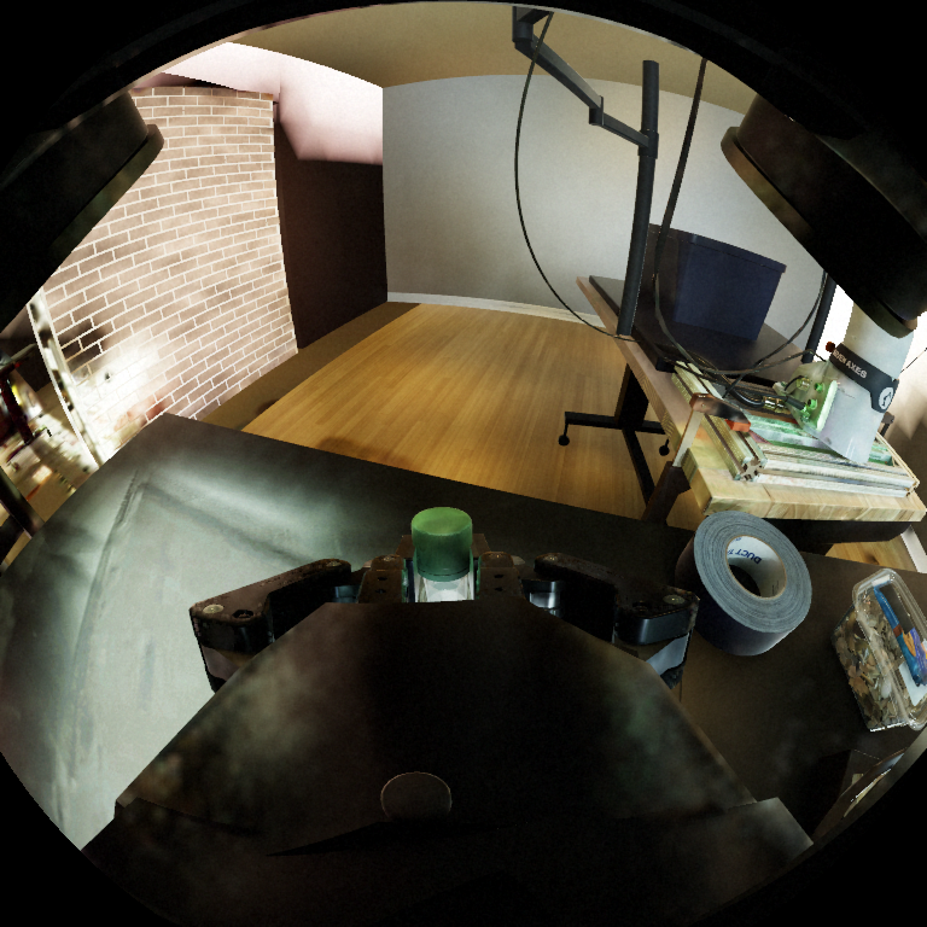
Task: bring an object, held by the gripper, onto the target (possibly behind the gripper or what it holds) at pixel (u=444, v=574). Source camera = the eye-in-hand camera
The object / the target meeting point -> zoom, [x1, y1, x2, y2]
[360, 500, 500, 640]
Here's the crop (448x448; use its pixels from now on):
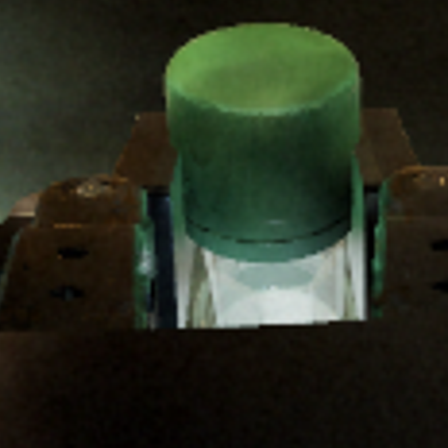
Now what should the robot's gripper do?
Tilt the object's top 19° toward the camera, pivoting on its lower end. Then slide it straight on.
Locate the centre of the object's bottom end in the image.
(268, 208)
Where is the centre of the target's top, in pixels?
(271, 240)
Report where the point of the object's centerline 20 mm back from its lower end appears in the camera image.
(262, 83)
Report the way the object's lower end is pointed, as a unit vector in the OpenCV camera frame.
[0.01, 0.94, 0.35]
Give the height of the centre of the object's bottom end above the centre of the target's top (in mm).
5.5 mm
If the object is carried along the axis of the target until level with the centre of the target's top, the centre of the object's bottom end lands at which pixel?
(269, 231)
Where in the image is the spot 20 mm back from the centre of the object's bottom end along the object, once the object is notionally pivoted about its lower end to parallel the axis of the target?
(263, 117)
